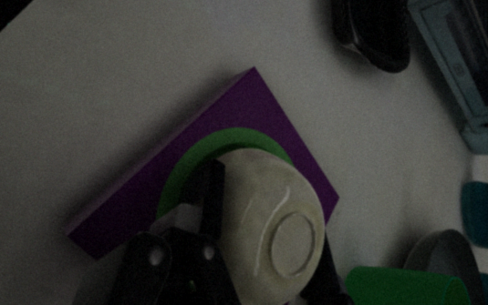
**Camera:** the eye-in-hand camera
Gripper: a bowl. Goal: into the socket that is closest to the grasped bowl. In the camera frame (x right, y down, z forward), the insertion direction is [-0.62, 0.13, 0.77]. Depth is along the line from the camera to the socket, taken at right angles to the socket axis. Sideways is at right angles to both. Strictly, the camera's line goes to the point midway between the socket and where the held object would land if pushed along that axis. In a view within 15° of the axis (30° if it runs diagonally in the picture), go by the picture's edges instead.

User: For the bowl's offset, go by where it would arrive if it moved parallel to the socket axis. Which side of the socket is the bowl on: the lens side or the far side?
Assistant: the lens side
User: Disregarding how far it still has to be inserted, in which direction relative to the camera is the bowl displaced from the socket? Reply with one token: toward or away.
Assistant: toward
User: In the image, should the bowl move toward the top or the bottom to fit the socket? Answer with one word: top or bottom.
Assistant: top
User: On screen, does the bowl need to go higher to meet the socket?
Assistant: Yes
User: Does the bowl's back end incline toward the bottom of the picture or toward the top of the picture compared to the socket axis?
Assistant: Down
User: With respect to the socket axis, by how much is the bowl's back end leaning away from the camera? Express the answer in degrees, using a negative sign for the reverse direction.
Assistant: -1
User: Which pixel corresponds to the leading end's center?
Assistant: (247, 221)
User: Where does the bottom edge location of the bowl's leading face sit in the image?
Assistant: (223, 301)
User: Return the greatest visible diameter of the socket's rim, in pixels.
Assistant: 159
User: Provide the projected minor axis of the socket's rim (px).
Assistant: 120
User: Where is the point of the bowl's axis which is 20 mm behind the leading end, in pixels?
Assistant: (270, 232)
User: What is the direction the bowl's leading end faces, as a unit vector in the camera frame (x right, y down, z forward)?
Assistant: [-0.59, 0.03, 0.81]
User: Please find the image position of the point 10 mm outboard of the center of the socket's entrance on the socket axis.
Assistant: (255, 219)
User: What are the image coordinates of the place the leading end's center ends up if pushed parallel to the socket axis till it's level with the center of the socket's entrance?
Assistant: (241, 219)
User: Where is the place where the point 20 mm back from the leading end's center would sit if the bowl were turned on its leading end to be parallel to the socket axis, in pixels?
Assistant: (271, 227)
